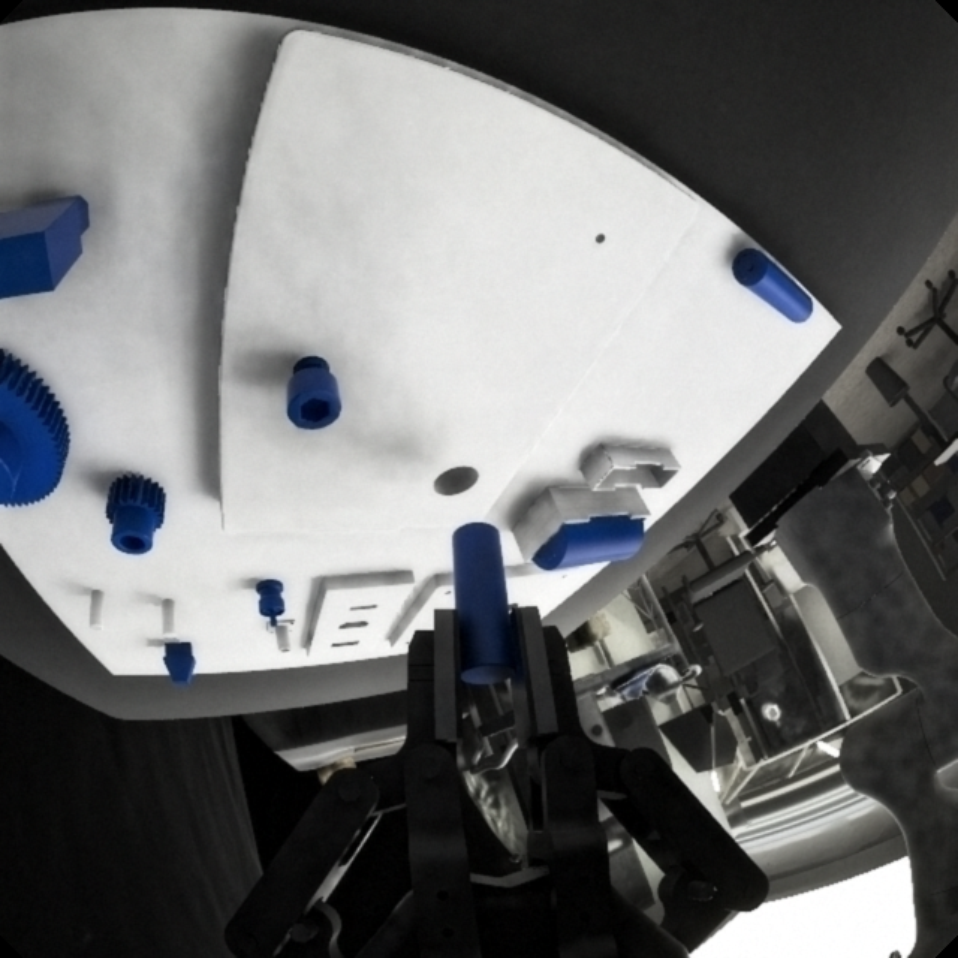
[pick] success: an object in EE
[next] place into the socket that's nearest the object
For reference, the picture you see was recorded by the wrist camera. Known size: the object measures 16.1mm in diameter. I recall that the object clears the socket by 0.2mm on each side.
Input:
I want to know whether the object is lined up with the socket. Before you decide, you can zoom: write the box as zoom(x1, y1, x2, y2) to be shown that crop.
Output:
zoom(300, 360, 650, 710)
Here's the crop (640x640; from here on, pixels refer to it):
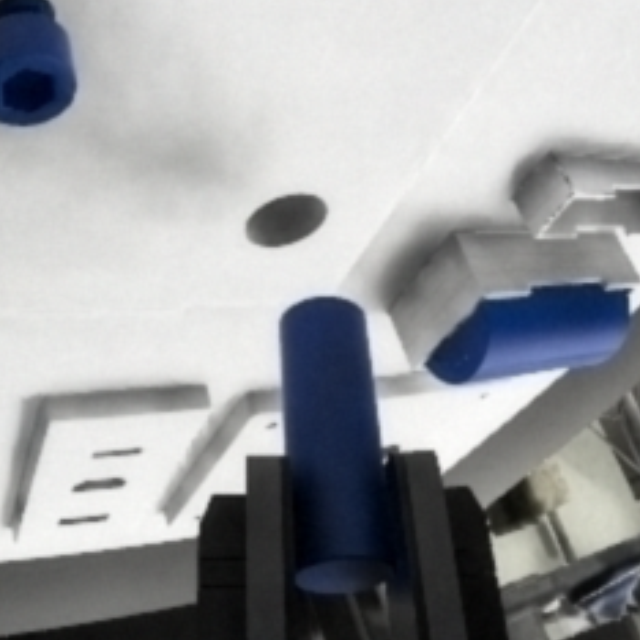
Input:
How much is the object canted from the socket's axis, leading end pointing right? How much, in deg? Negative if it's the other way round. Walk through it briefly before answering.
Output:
Leading end at (322, 322)
30 mm back along its center line: (334, 468)
If it were straight, that would be at (377, 471)
The difference has a component of 37.8 px left
At about 6.06 px/mm, that's 37.8 / 6.06 = 6.2 mm
Its rear end leans asin(6.2 / 30) = 12° that way, so its leading end points right
Answer: 12
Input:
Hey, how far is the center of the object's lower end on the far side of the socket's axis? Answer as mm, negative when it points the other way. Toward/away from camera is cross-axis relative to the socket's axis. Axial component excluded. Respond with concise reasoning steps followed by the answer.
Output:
Leading end at (322, 322), socket at (286, 221)
Gap along the axis ≈ 23.1 mm
Pushed straight in, it lands at (286, 222)
Its miss has a component of 0.7 px to the far side
Scale that way ≈ 2.8 px/mm
Offset = 0.7 / 2.8 = 0.2 mm
Answer: 0.2
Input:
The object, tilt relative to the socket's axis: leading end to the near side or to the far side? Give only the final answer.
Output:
Far side
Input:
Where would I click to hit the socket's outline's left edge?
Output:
(246, 236)
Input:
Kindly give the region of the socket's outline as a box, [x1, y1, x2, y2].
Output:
[245, 194, 327, 247]
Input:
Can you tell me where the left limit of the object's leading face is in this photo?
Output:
(279, 329)
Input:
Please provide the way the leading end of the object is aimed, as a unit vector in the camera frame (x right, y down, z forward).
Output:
[-0.07, -0.71, 0.70]
